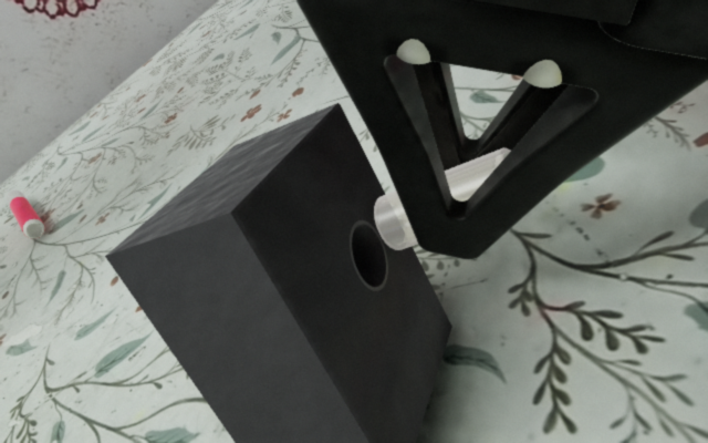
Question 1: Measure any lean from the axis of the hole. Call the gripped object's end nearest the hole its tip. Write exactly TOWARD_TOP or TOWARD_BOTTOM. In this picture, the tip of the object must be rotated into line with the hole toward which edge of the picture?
TOWARD_TOP
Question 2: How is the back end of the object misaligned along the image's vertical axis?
Tilted up
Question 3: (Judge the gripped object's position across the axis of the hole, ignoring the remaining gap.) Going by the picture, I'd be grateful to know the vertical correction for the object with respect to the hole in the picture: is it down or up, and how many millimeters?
Down, 7 mm
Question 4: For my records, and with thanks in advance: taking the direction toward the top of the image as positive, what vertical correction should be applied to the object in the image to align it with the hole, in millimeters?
-7 mm
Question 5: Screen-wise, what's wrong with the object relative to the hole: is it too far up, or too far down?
It's too far up on the screen.
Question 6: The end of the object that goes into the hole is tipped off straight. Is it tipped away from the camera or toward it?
away
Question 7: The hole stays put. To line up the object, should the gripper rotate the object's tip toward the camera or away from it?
Rotate the tip 5° toward the camera.
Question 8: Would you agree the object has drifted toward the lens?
No
